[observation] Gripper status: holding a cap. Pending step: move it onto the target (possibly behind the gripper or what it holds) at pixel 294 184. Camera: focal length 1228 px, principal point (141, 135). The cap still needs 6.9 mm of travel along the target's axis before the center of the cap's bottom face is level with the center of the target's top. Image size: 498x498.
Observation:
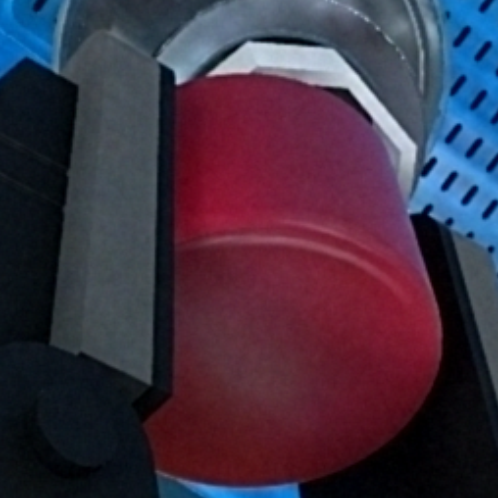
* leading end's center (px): (235, 210)
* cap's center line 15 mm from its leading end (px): (249, 322)
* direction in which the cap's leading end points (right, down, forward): [-0.01, -0.56, 0.83]
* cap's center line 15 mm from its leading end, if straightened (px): (244, 259)
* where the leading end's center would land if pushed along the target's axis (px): (232, 191)
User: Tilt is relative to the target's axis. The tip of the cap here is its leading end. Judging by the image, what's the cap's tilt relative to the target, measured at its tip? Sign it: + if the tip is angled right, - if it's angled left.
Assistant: -2°
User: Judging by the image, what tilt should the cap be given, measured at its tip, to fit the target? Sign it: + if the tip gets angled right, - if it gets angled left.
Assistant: 2°
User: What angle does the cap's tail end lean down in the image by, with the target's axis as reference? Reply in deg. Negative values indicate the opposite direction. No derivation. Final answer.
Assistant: 22
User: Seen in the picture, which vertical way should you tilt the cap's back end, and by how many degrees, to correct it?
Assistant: Up, 22°
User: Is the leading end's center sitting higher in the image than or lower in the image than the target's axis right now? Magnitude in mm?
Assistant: 0.7 mm lower
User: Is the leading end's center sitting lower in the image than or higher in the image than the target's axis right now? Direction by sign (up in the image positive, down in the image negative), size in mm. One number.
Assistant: -0.7
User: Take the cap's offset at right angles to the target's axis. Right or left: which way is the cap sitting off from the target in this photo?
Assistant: left
